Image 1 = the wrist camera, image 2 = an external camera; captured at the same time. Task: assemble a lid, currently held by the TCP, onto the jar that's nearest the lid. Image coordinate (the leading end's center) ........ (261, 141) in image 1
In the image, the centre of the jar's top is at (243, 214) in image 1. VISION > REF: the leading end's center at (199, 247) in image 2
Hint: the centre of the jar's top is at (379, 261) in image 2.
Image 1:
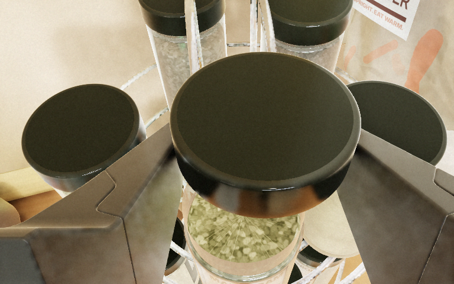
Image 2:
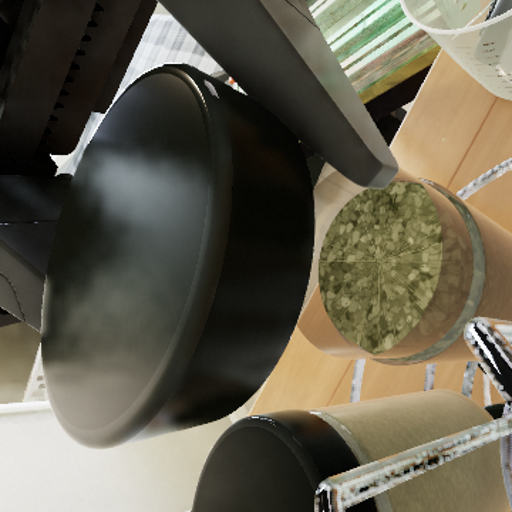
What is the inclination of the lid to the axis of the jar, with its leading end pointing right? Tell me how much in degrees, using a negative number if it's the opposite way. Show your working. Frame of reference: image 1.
Leading end at (261, 141)
10 mm back along its center line: (263, 114)
If it were straight, that would be at (263, 117)
The difference has a component of 0.4 px right
At about 4.21 px/mm, that's 0.4 / 4.21 = 0.1 mm
Its rear end leans asin(0.1 / 10) = 1° that way, so its leading end points left
=> -1
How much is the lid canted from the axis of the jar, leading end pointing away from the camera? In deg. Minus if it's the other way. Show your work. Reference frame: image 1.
Leading end at (261, 141)
10 mm back along its center line: (263, 114)
If it were straight, that would be at (263, 117)
The difference has a component of 2.9 px away from the camera
At about 3.29 px/mm, that's 2.9 / 3.29 = 0.9 mm
Its rear end leans asin(0.9 / 10) = 5° that way, so its leading end points towards the camera
=> -5
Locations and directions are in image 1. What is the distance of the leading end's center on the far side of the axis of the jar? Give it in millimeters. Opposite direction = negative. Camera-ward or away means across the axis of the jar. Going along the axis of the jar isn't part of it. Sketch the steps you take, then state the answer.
Image 1: leading end at (261, 141), jar at (243, 214)
Image 2: leading end at (199, 247), jar at (379, 261)
Let g be the gap along the axis, d the offset away from image 1's camera, and s the offset to the right in image 1
s ≈ 5.2 mm
In image 1 it looks 18.5 mm out along the axis: 0.4 g + 0.92 d - 0.05 s = 18.5
In image 2 it looks 25.2 mm out along the axis: 0.58 g - 0.68 d + 0.45 s = 25.2
Solving: g = 41.9 mm, d = 2.2 mm
=> 2.2
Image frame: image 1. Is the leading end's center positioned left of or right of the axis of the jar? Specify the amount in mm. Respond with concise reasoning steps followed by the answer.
Leading end at (261, 141), jar at (243, 214)
Gap along the axis ≈ 41.8 mm
Pushed straight on, it lands at (258, 208)
Its miss has a component of 14.7 px right
Scale that way ≈ 2.85 px/mm
Offset = 14.7 / 2.85 = 5.2 mm
=> Right, 5.2 mm
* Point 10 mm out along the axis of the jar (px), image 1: (243, 202)
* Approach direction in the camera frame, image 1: [0.05, 0.57, 0.82]
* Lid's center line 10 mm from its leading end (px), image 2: (128, 237)
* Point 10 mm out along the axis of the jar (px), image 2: (351, 252)
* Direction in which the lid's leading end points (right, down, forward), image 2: [0.62, 0.22, 0.75]
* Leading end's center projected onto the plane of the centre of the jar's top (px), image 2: (369, 284)
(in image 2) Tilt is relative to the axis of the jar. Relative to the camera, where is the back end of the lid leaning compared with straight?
Toward the camera
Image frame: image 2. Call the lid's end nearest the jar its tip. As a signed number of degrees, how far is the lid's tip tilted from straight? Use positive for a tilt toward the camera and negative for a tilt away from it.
-4°
